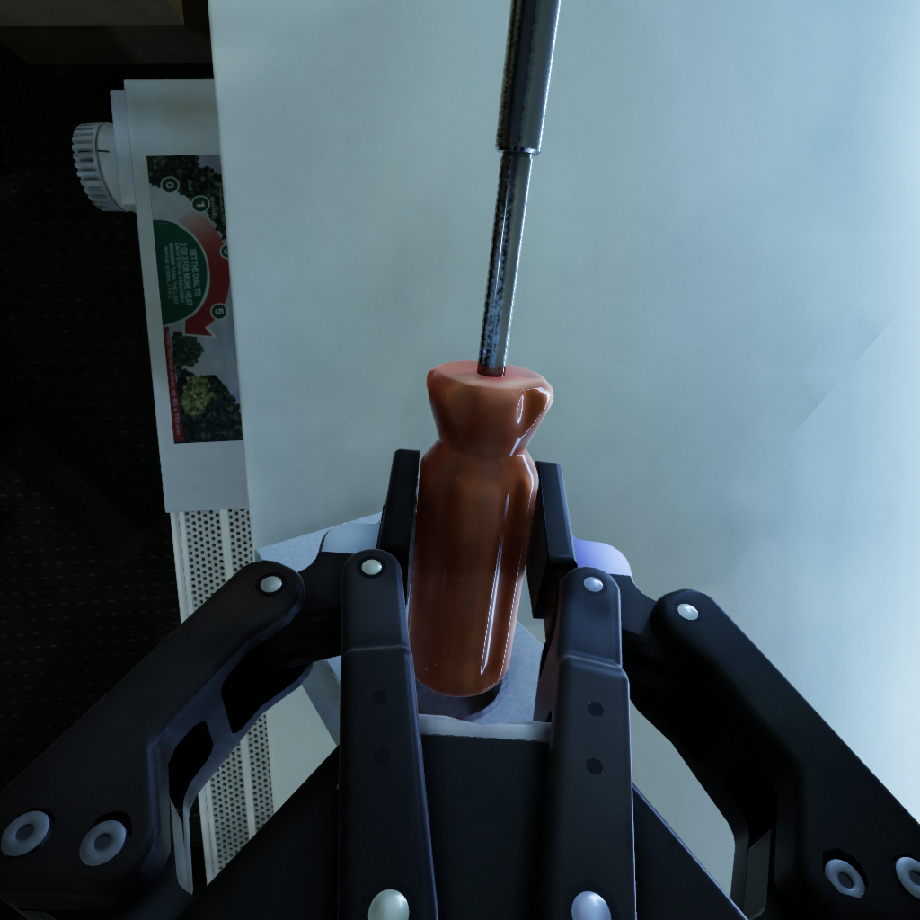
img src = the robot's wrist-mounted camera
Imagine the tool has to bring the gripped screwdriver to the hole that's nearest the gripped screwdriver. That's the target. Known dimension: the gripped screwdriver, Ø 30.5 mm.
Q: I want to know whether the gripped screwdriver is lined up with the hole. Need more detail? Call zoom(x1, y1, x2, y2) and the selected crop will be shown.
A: zoom(260, 320, 810, 870)
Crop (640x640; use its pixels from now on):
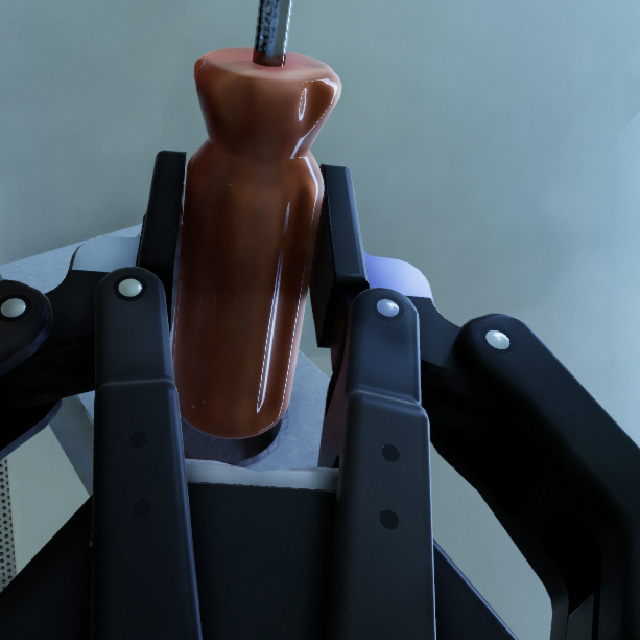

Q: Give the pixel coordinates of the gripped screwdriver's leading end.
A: (227, 401)

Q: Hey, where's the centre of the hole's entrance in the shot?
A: (219, 407)

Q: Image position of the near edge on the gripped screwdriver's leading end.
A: (221, 443)

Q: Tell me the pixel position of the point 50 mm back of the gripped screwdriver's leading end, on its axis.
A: (248, 225)

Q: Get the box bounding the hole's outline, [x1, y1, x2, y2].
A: [155, 359, 281, 463]

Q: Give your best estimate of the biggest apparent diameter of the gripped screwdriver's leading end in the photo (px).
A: 110 px

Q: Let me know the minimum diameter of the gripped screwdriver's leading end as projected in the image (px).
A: 78 px

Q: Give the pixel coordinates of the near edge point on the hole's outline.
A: (210, 462)

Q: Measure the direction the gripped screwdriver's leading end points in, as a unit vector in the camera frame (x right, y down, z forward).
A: [-0.10, 0.92, 0.38]

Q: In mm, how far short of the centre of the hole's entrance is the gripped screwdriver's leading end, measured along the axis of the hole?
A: 2.7 mm

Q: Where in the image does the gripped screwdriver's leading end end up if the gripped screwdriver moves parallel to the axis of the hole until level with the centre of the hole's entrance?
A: (226, 408)

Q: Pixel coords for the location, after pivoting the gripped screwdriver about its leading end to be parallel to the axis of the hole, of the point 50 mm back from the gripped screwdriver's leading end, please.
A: (252, 239)

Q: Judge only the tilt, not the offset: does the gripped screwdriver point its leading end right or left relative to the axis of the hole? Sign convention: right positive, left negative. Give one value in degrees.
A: 1.5

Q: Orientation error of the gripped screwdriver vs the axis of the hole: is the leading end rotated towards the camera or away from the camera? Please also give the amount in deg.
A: Towards, 6.4 degrees
